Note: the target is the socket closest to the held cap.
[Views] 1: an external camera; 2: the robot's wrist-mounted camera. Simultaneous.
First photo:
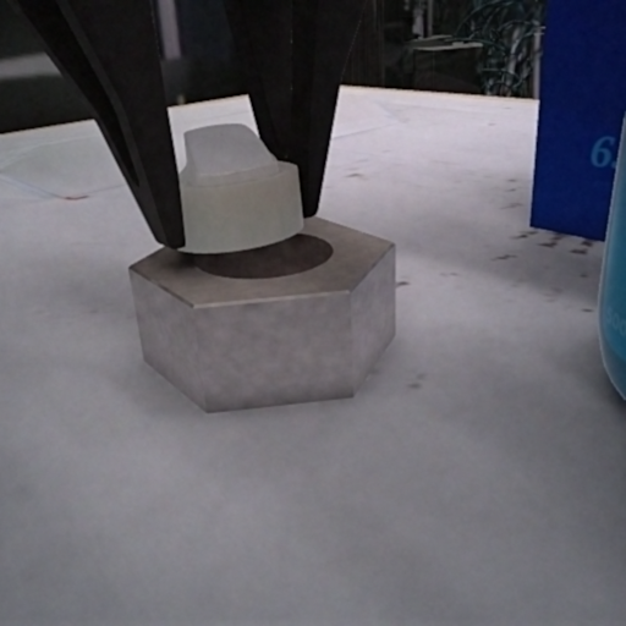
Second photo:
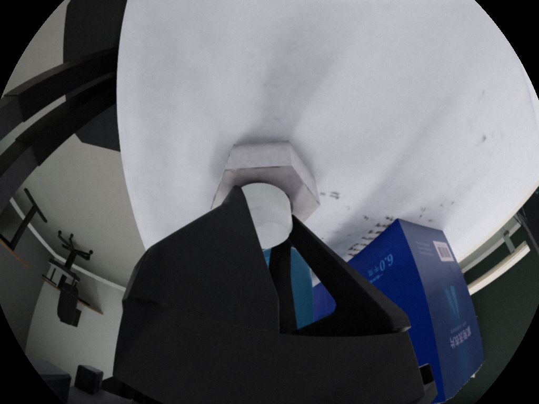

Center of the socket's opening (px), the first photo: x=264, y=253
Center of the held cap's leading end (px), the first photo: x=238, y=233
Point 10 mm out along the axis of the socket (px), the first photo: x=260, y=213
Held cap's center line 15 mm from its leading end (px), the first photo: x=228, y=171
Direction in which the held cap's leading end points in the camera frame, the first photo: [0.12, 0.92, 0.36]
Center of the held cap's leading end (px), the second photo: x=260, y=207
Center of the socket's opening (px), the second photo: x=263, y=208
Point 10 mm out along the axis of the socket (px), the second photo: x=262, y=221
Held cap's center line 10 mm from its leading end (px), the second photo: x=259, y=221
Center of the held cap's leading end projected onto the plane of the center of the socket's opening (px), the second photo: x=260, y=200
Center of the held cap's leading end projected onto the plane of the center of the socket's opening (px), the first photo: x=240, y=252
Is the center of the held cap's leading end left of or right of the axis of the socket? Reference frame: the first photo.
Left
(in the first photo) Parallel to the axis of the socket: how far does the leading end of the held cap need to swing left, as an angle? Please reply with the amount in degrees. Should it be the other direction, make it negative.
4
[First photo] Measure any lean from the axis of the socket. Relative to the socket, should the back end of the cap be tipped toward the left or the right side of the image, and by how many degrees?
Toward the right side, 4 degrees
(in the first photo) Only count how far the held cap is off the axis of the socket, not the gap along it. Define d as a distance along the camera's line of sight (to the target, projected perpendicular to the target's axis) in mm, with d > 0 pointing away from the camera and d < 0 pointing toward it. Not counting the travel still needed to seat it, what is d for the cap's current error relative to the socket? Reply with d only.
2
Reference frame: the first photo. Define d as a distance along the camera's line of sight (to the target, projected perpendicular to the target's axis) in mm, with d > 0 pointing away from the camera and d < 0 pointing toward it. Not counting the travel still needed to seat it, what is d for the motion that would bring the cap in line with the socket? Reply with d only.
-2
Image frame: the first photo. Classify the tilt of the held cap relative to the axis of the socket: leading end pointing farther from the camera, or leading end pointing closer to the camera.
Closer
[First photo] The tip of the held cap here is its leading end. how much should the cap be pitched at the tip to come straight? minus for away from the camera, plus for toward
-3°
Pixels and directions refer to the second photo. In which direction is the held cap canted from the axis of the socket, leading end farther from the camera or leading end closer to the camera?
Farther
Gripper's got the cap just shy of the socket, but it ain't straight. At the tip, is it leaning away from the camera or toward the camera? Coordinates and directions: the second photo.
Away
